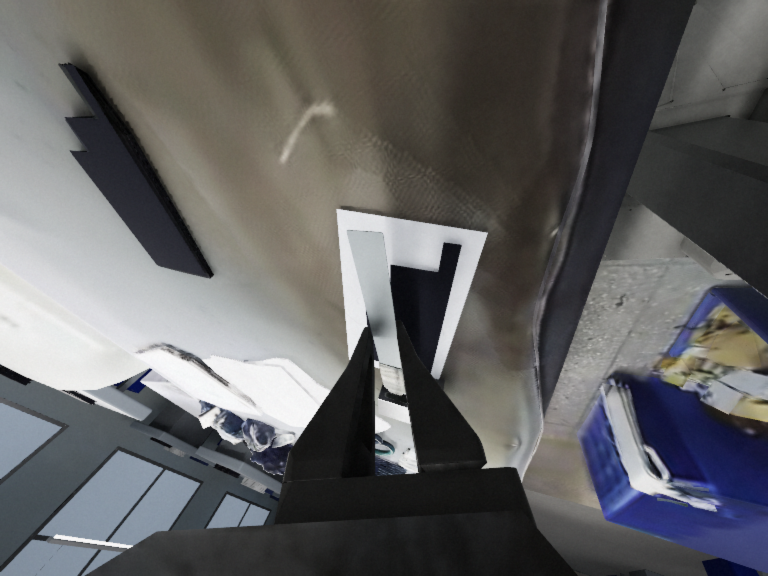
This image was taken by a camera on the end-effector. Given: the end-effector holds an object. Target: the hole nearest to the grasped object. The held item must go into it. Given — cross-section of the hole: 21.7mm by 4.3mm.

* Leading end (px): [395, 393]
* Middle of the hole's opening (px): [397, 398]
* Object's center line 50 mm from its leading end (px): [389, 360]
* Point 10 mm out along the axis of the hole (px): [398, 392]
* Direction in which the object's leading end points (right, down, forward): [0.12, 0.75, 0.65]
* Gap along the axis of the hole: 9 mm
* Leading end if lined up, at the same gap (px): [398, 393]
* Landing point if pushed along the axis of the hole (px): [395, 397]
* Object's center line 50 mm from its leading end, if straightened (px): [397, 360]
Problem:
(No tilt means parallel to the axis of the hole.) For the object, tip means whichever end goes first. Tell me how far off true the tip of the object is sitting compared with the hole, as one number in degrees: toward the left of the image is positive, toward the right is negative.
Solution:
-7°
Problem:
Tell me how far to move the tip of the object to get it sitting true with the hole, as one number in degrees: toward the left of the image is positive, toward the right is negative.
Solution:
7°
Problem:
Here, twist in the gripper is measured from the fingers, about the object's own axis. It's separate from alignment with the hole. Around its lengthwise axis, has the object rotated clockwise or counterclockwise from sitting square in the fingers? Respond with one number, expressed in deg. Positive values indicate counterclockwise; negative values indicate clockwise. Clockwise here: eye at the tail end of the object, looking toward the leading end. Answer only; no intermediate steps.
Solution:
-23
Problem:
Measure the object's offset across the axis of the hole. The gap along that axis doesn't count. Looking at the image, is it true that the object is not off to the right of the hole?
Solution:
Yes
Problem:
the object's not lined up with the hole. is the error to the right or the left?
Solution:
to the left
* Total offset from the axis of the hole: 2 mm
